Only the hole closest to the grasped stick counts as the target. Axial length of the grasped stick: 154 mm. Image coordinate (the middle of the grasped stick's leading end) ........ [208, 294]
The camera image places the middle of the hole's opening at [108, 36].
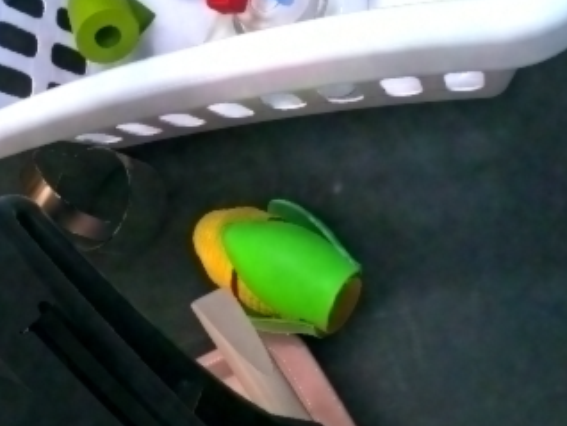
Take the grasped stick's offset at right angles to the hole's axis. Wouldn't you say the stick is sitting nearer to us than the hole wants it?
No
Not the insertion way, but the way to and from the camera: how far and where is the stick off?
2.0 mm too far from the camera
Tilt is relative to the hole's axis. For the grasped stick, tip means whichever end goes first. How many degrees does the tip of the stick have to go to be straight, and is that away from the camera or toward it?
18.1°, away from the camera
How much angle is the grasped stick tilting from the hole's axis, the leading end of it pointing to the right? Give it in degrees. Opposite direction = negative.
-10.1
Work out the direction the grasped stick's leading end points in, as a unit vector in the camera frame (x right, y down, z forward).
[-0.54, -0.83, 0.18]
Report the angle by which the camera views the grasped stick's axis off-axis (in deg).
78.8
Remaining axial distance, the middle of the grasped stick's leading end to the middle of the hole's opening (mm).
156.5 mm
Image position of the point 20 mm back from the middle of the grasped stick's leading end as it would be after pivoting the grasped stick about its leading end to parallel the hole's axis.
[231, 350]
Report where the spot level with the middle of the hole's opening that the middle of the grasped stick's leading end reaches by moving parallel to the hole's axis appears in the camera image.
[109, 39]
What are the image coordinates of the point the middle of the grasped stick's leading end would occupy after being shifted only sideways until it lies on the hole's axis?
[206, 292]
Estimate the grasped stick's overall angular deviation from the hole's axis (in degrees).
20.6
